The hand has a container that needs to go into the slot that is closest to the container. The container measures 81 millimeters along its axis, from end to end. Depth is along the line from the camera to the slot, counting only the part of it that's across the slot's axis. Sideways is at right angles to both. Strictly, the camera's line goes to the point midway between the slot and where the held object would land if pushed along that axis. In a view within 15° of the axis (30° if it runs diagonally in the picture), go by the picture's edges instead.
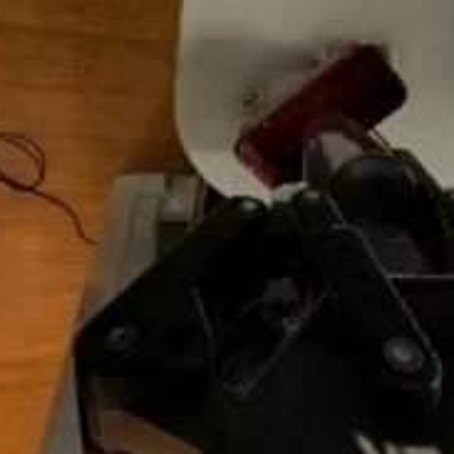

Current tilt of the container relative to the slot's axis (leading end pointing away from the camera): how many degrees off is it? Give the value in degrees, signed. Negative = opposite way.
20

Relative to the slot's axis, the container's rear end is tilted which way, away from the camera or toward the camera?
toward

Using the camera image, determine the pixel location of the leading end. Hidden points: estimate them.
(330, 140)

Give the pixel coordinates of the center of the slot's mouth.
(322, 123)

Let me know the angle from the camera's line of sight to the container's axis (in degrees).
17°

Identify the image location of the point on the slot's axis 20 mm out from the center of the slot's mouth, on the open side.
(332, 142)

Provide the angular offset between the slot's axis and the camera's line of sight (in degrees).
34°

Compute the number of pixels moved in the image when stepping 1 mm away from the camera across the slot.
1.5

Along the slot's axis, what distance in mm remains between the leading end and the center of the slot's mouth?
18.0 mm

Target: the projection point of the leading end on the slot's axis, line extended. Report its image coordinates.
(331, 140)

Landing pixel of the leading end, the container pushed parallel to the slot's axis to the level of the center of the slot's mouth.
(321, 123)

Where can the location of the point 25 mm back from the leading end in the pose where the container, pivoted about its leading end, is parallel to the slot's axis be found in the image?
(345, 168)
